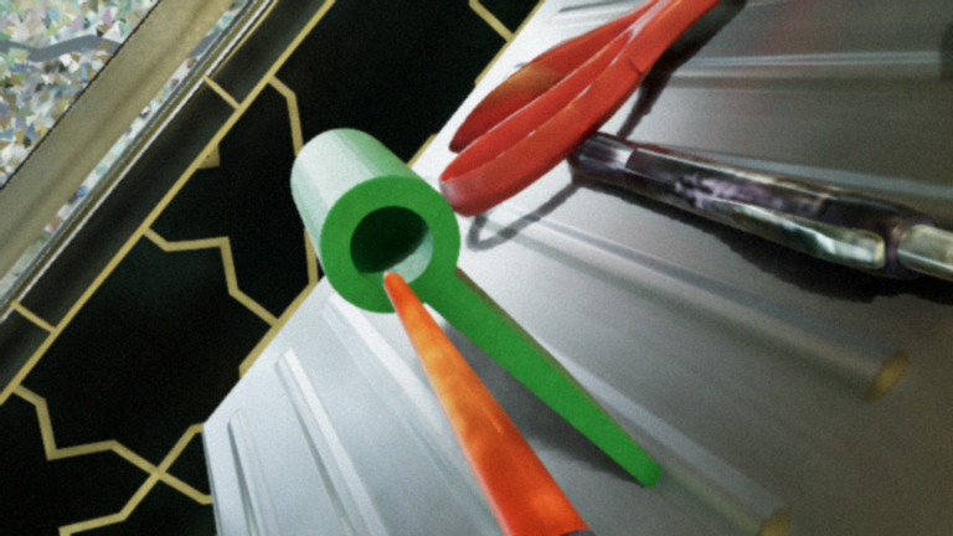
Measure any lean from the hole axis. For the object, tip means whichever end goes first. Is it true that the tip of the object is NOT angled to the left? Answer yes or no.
no

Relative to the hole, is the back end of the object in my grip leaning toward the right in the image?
Yes

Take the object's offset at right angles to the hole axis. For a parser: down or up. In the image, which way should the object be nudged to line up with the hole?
up

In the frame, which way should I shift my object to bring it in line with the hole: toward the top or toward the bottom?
top

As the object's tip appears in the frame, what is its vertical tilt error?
Tip tilted up

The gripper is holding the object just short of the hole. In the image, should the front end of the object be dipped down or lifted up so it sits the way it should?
down

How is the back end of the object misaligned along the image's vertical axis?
Tilted down

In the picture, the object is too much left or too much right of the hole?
Too much left
